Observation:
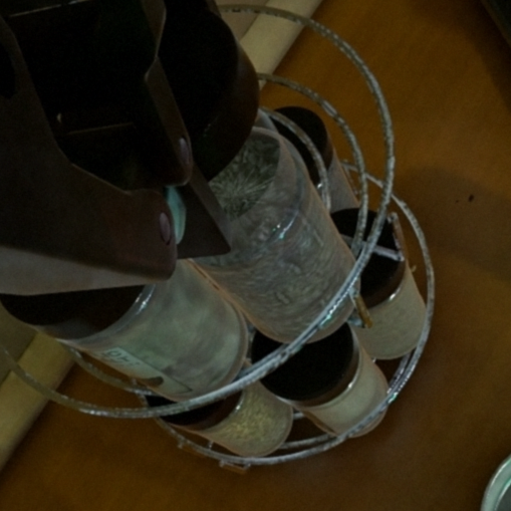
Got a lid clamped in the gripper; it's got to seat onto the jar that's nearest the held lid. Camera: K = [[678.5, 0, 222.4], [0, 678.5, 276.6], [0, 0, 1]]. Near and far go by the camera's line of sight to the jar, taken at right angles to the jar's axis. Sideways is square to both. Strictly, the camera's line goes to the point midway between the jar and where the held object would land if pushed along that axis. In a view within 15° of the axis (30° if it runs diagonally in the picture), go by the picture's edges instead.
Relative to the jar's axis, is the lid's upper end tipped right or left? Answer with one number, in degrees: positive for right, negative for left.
-3
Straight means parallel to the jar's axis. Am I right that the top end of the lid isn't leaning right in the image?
Yes
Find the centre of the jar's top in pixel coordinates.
[228, 191]
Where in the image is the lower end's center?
[170, 118]
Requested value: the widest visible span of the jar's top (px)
157 px
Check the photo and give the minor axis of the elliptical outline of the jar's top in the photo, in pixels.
124 px
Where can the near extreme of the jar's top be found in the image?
[268, 244]
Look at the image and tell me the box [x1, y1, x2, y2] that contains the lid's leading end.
[90, 38, 260, 204]
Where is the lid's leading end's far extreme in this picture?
[132, 67]
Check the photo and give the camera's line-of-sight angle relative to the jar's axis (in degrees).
38 deg
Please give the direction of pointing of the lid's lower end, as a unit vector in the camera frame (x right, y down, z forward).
[0.42, 0.36, 0.83]
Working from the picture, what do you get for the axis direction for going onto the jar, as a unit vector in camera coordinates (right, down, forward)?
[0.38, 0.38, 0.84]
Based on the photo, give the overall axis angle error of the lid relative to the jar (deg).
3 deg
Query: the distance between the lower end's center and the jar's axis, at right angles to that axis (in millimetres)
1.0 mm
